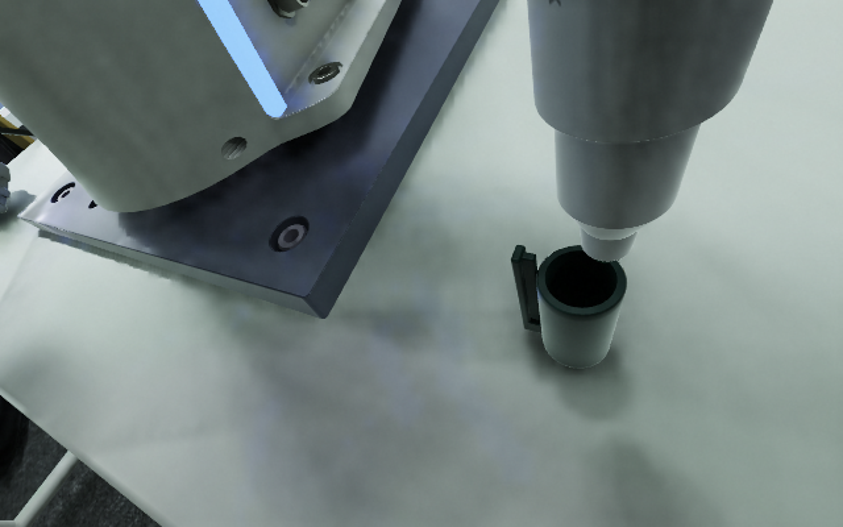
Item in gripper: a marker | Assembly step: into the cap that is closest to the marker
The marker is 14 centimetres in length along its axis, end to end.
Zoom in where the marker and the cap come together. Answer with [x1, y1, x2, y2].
[360, 50, 720, 410]
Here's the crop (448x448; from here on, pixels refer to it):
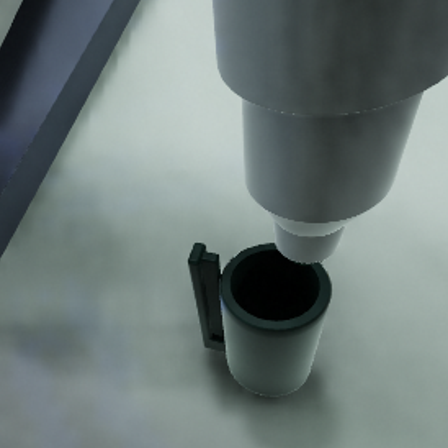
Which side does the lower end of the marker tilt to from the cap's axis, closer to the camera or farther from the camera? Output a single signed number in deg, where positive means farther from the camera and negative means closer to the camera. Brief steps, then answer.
Lower end at (303, 259)
20 mm back along its center line: (319, 139)
If it were straight, that would be at (319, 141)
The difference has a component of 2.0 px farther from the camera
At about 7.45 px/mm, that's 2.0 / 7.45 = 0.3 mm
Its upper end leans asin(0.3 / 20) = 1° that way, so its lower end points closer to the camera
Answer: -1
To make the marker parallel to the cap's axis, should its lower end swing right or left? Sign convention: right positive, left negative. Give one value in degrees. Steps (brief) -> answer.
Lower end at (303, 259)
20 mm back along its center line: (319, 139)
If it were straight, that would be at (319, 141)
The difference has a component of 0.2 px left
At about 11.81 px/mm, that's 0.2 / 11.81 = 0.0 mm
Its upper end leans asin(0.0 / 20) = 0° that way
Answer: 0
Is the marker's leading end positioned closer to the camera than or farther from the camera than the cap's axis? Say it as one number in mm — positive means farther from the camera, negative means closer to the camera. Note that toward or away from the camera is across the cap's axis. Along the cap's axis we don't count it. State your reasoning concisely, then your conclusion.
Lower end at (303, 259), cap at (273, 284)
Gap along the axis ≈ 17.5 mm
Pushed straight in, it lands at (294, 320)
Its miss has a component of 34.0 px closer to the camera
Scale that way ≈ 5.36 px/mm
Offset = 34.0 / 5.36 = 6.3 mm
Answer: -6.3
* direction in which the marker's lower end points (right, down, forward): [0.30, 0.56, 0.77]
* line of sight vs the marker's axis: 35°
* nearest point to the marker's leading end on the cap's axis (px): (276, 219)
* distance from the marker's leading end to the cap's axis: 7.3 mm
